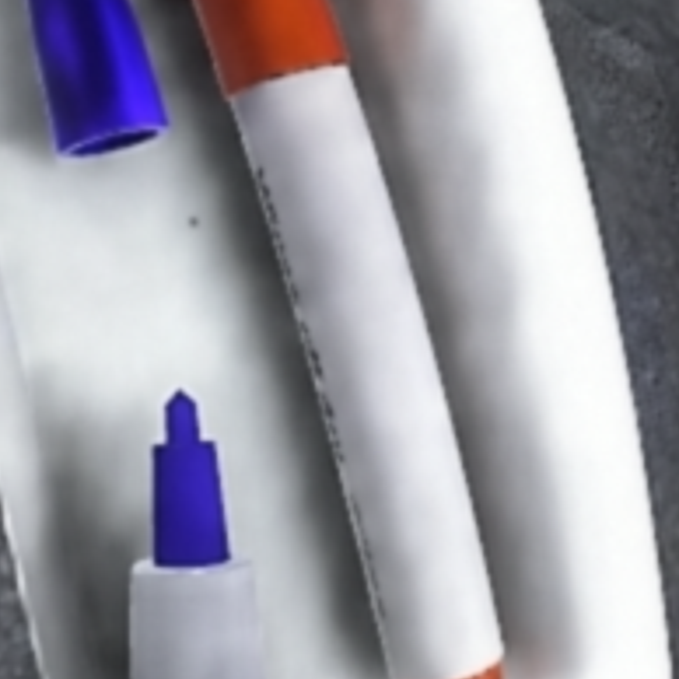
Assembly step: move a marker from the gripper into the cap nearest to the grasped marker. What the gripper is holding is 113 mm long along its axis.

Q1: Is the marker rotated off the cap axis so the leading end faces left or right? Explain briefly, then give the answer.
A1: Leading end at (179, 388)
30 mm back along its center line: (195, 622)
If it were straight, that would be at (229, 617)
The difference has a component of 34.8 px left
At about 7.75 px/mm, that's 34.8 / 7.75 = 4.5 mm
Its tail end leans asin(4.5 / 30) = 9° that way, so its leading end points right
Answer: Right
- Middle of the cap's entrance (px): (114, 142)
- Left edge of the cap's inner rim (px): (70, 153)
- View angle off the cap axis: 81°
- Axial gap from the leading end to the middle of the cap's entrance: 33.3 mm
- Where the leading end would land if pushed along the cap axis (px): (116, 132)
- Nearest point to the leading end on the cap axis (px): (174, 387)
